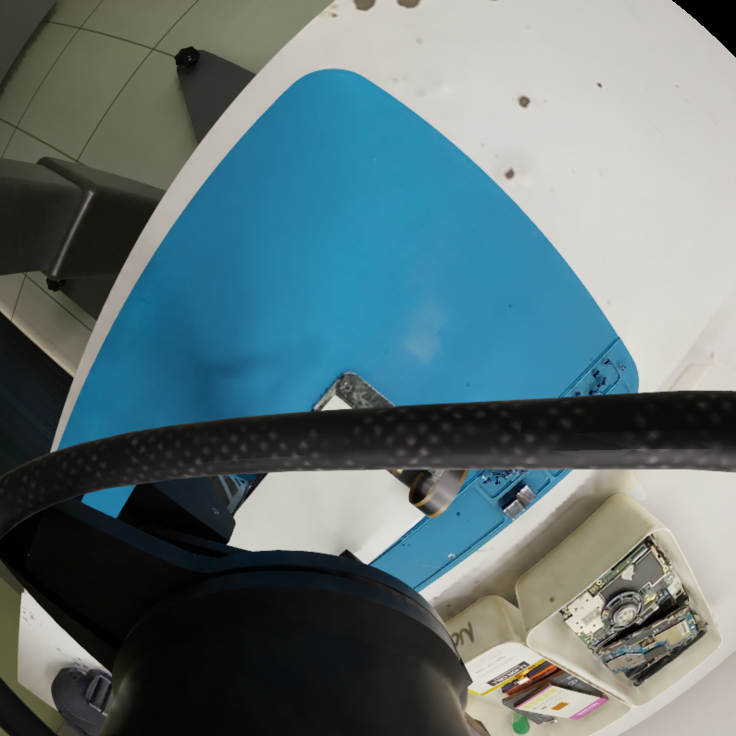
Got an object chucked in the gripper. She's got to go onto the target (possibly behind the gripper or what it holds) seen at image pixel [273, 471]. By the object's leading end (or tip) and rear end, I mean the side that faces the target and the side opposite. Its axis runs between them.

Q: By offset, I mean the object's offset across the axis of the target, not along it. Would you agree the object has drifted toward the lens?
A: No

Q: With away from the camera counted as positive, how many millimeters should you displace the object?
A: -16.2 mm

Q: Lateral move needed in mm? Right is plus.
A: -26.9 mm

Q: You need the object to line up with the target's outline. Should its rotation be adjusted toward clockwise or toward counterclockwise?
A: It should be adjusted toward clockwise.
